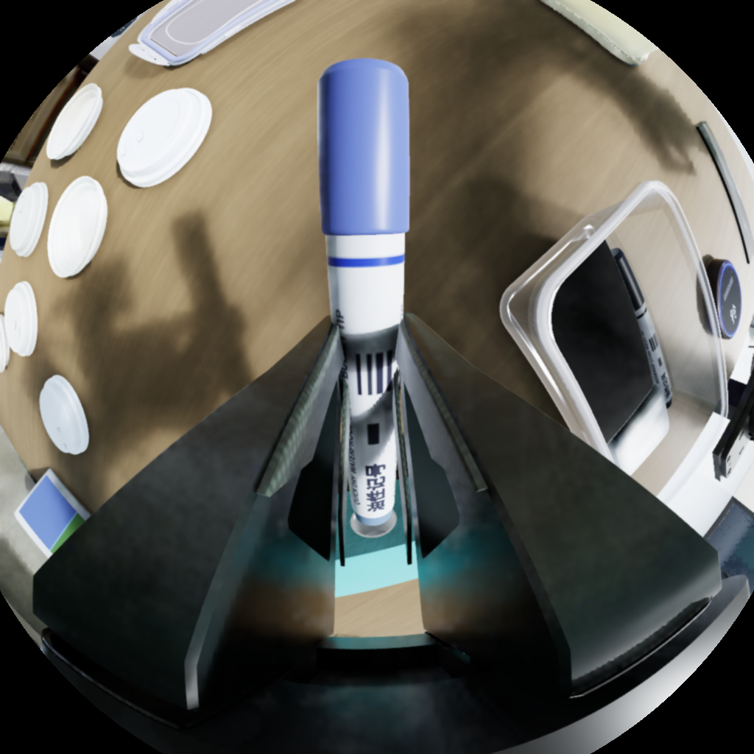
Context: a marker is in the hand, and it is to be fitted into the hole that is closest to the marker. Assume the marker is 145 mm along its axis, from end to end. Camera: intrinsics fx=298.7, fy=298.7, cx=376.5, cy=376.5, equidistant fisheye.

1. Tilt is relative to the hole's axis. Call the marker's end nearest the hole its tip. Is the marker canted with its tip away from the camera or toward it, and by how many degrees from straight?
Tip away from the camera, 2°

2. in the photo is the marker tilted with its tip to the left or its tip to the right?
left

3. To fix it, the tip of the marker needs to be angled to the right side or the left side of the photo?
It needs to be angled to the right side.

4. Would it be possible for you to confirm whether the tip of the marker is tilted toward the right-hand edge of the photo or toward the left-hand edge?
It is tilted toward the left-hand edge.

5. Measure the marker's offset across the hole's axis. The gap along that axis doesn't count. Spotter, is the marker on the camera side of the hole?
Yes

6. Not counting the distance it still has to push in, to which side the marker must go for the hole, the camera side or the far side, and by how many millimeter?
To the far side, 3.2 mm.

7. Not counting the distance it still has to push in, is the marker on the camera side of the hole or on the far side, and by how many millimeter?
On the camera side, 3.2 mm.
